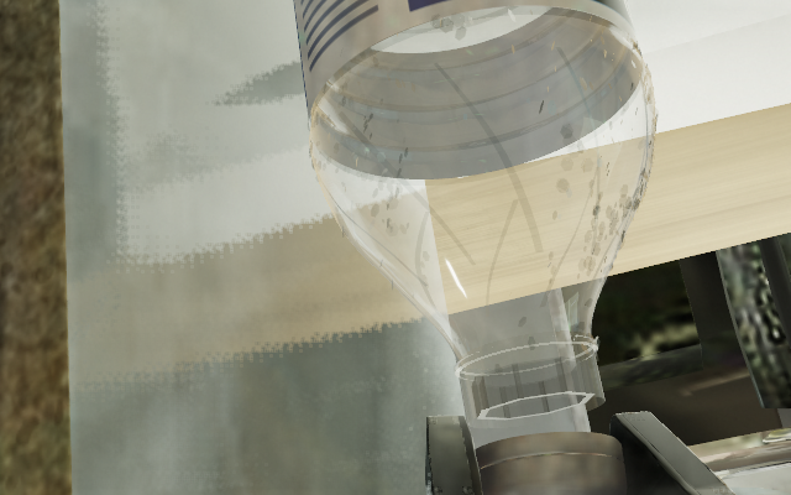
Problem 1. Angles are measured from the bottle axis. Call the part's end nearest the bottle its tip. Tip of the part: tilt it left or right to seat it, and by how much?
Left by 4°
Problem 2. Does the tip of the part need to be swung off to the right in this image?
No.
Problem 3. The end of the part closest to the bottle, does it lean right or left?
It leans right.
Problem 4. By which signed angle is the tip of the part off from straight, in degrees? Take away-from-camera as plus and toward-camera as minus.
+6°
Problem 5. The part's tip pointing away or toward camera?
away
